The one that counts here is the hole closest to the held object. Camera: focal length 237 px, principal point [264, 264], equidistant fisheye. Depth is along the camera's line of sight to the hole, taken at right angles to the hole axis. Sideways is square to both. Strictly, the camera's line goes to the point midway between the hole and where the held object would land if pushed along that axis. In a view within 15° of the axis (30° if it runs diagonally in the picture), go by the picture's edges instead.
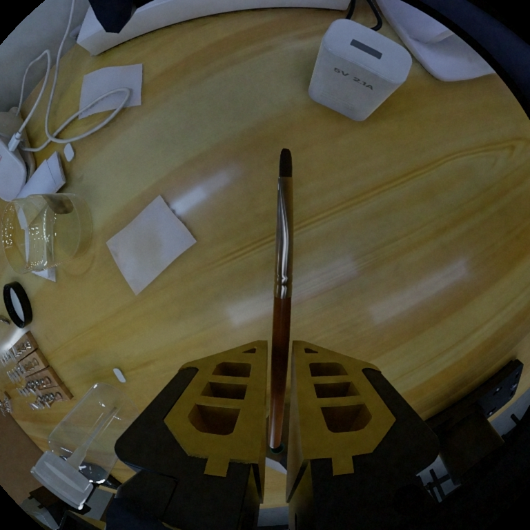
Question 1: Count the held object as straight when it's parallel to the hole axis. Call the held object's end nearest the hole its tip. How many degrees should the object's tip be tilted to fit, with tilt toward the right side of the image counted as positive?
17.1°
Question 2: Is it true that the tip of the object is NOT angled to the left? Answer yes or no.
no
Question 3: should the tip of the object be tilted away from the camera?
no
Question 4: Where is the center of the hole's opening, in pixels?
[277, 447]
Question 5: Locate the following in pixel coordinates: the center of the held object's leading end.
[274, 444]
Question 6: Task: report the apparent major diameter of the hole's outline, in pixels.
13 px
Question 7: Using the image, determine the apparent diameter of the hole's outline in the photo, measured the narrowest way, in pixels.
10 px
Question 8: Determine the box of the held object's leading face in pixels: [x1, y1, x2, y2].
[268, 440, 279, 449]
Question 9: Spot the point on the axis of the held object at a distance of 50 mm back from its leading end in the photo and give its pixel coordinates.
[277, 399]
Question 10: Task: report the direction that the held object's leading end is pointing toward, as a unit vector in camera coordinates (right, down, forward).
[0.00, 0.94, 0.35]
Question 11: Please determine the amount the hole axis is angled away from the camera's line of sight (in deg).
38.9°
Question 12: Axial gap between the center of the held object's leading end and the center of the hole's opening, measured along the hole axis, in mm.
4.7 mm
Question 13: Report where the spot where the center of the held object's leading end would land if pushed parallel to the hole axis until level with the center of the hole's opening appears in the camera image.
[277, 448]
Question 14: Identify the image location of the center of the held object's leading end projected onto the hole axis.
[274, 444]
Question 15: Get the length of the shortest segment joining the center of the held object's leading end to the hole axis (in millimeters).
0.2 mm
